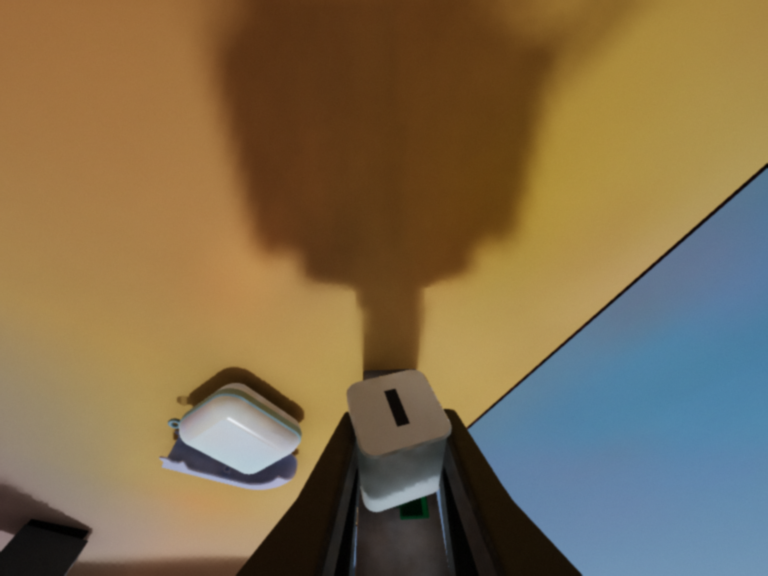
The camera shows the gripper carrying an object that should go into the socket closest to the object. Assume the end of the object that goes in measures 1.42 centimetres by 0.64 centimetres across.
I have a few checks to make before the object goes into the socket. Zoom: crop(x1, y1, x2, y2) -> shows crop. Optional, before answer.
crop(290, 360, 490, 560)
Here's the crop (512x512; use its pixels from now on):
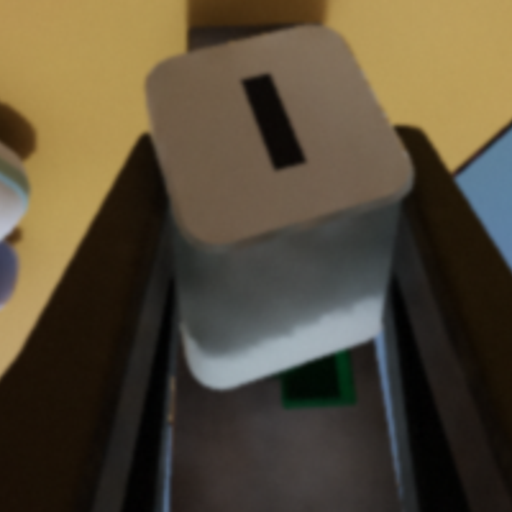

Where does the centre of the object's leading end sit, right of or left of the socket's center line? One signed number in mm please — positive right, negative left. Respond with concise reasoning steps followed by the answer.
Leading end at (265, 325), socket at (312, 331)
Gap along the axis ≈ 1.0 mm
Pushed straight in, it lands at (265, 329)
Its miss has a component of 46.8 px left
Scale that way ≈ 7.08 px/mm
Offset = 46.8 / 7.08 = 6.6 mm
Final answer: -6.6

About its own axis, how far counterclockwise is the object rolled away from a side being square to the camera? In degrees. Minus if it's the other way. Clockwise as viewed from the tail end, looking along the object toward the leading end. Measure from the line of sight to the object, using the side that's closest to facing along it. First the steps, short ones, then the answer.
Across its leading end, its midline runs from (247, 331) to (283, 320)
Square to the camera, that would run from (246, 324) to (284, 326)
So it's rolled about 20° counterclockwise
Final answer: +20

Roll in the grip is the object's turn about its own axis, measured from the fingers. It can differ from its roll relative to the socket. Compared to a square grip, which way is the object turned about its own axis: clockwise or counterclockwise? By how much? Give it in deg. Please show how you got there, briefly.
Across its leading end, its midline runs from (247, 331) to (283, 320)
Square in the fingers, that would run from (246, 325) to (284, 325)
So it's rolled about 17° counterclockwise
Final answer: Counterclockwise, 17°

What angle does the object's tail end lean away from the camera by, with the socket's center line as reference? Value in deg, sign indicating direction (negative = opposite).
-1

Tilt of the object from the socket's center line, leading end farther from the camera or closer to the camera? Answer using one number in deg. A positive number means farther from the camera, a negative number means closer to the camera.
+1

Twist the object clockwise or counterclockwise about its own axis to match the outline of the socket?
Clockwise

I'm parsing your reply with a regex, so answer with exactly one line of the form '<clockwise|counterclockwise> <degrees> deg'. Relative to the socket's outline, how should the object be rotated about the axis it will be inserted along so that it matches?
clockwise 14 deg
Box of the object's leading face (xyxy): [234, 271, 300, 386]
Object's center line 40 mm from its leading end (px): (271, 142)
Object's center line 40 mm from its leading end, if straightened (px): (269, 139)
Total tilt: 1°
